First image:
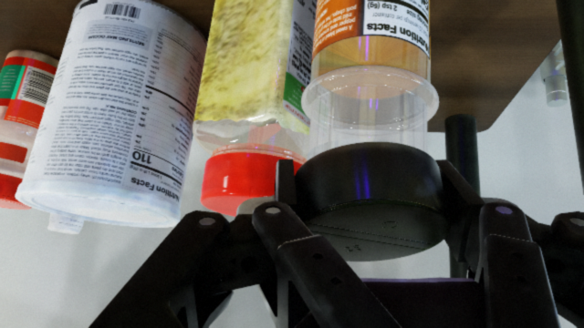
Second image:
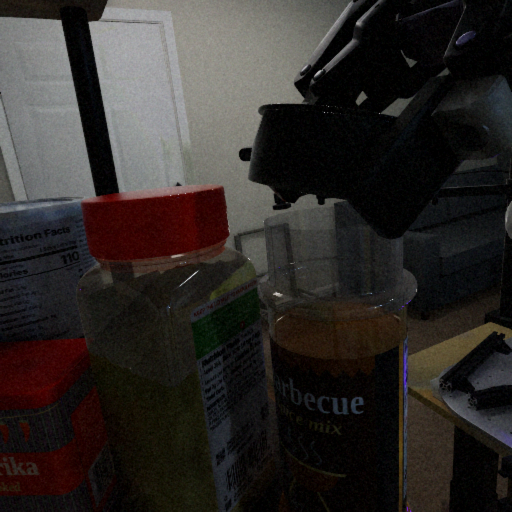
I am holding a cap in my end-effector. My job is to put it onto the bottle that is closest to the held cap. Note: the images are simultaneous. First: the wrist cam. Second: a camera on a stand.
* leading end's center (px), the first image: [364, 181]
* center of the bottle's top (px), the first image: [368, 113]
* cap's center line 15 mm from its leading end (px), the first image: [368, 217]
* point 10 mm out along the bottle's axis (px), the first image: [367, 135]
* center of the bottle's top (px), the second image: [333, 274]
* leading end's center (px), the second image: [328, 191]
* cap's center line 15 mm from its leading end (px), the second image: [337, 145]
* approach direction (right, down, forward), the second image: [0.09, 0.96, 0.25]
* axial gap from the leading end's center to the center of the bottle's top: 29 mm
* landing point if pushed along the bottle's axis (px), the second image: [332, 274]
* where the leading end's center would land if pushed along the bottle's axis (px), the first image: [367, 113]
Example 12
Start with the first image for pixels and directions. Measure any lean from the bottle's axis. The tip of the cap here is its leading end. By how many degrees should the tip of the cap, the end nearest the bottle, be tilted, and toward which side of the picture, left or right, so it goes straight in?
7° to the right
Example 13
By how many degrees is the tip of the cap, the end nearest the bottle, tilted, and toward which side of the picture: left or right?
7° to the left
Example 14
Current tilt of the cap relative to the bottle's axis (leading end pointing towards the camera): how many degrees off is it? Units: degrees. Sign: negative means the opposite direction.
-12
